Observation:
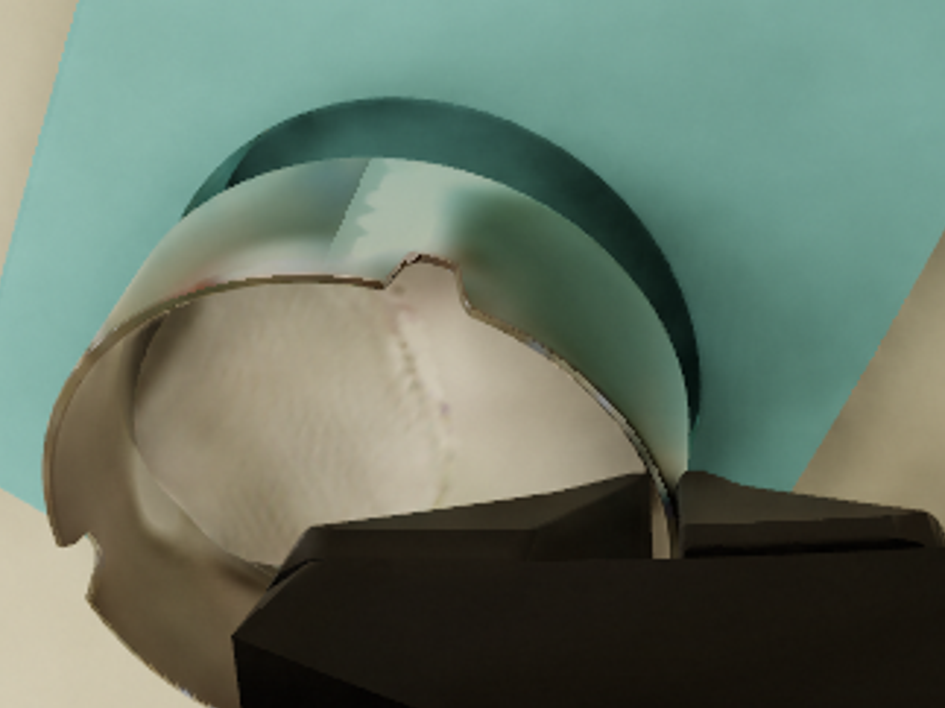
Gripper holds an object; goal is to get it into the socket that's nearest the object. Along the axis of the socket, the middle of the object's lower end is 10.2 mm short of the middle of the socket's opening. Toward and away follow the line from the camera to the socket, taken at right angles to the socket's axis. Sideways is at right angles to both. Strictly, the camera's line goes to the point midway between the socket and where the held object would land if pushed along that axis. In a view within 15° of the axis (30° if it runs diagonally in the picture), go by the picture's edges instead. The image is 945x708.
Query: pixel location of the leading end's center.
x=395, y=411
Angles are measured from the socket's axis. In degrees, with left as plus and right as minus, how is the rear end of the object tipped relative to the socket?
-10°
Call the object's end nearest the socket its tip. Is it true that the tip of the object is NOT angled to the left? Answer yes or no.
no
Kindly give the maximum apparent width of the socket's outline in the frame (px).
567 px
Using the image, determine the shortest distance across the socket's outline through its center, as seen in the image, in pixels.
492 px
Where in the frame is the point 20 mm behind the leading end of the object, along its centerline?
x=366, y=502
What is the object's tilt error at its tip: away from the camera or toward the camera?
The tip is off by 5° toward the camera.
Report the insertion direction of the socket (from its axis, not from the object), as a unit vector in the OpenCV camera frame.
[0.36, -0.29, 0.89]
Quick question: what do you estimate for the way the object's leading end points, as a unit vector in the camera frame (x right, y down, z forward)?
[0.25, -0.45, 0.86]
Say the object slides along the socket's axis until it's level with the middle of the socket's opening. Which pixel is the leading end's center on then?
x=416, y=381
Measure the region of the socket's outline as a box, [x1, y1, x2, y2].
[154, 98, 699, 615]
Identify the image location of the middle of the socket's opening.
x=413, y=376
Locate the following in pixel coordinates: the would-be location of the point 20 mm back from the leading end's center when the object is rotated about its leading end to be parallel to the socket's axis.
x=349, y=479
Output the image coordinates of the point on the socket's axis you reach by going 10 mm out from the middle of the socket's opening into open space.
x=393, y=406
